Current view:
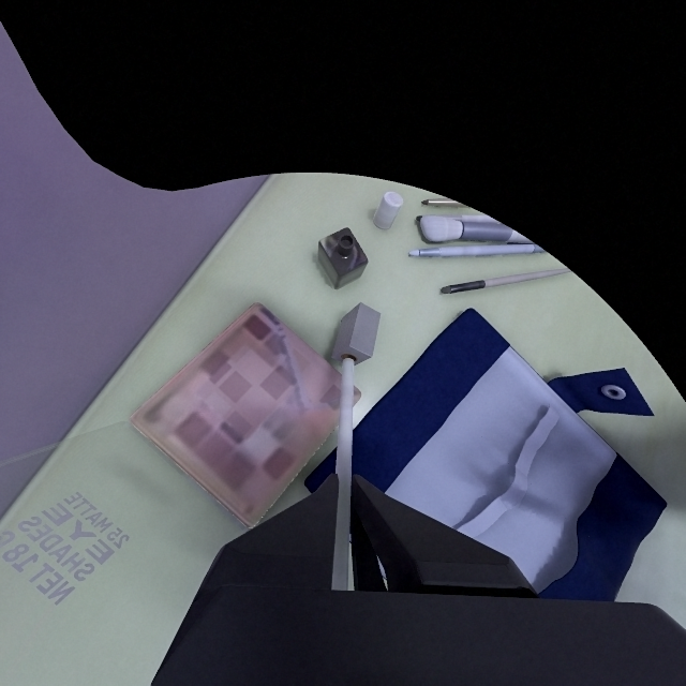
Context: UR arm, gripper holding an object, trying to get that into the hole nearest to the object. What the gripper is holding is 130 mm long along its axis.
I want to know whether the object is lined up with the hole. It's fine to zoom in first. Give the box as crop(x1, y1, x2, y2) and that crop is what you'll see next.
crop(290, 320, 400, 430)
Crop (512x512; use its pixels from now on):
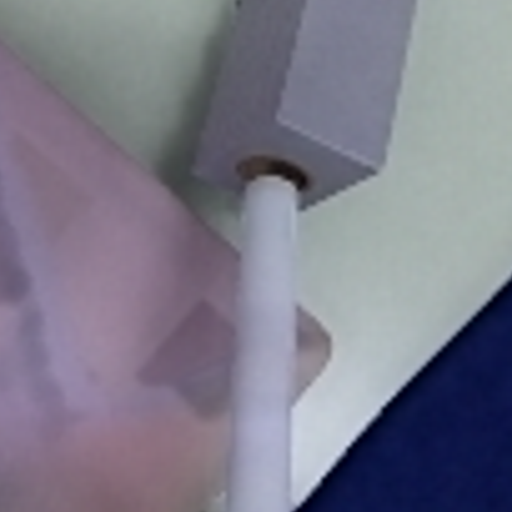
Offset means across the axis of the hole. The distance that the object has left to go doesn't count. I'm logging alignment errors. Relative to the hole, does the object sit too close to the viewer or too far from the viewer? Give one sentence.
It sits too close to the viewer.
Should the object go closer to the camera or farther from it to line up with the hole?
Farther
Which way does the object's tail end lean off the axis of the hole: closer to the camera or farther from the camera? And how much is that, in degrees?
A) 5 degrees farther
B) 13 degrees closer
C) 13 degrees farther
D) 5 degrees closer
B
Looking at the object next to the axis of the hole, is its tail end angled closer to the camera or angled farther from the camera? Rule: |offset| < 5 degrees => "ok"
Closer
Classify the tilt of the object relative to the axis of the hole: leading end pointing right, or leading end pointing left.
Left
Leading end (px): [271, 186]
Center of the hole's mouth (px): [275, 175]
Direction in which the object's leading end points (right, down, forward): [0.05, -0.75, 0.66]
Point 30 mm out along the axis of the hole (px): [224, 380]
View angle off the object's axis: 53 degrees
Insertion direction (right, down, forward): [0.23, -0.85, 0.47]
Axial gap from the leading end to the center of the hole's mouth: 3.4 mm
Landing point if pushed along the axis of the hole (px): [277, 164]
